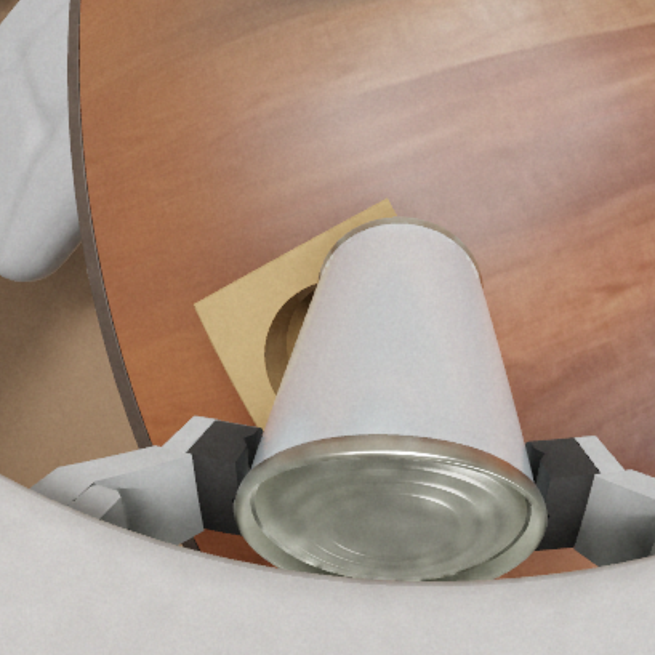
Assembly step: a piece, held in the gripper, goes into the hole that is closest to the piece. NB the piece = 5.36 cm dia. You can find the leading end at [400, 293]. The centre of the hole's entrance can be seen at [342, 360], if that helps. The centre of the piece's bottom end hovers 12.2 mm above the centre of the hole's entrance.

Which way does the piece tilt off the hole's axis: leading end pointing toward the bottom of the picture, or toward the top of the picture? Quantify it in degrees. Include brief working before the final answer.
Leading end at [400, 293]
50 mm back along its center line: [395, 400]
If it were straight, that would be at [395, 305]
The difference has a component of 98.9 px toward the bottom of the picture
At about 4.38 px/mm, that's 98.9 / 4.38 = 22.6 mm
Its tail end leans asin(22.6 / 50) = 27° that way, so its leading end points toward the top of the picture
Answer: up, 27 degrees

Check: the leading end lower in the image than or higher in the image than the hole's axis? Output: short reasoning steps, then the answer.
Leading end at [400, 293], hole at [342, 360]
Gap along the axis ≈ 12.2 mm
Pushed straight in, it lands at [400, 291]
Its miss has a component of 69.9 px toward the top of the picture
Scale that way ≈ 2.78 px/mm
Offset = 69.9 / 2.78 = 25.1 mm
Answer: higher
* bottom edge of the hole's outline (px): [343, 435]
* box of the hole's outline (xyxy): [264, 279, 424, 435]
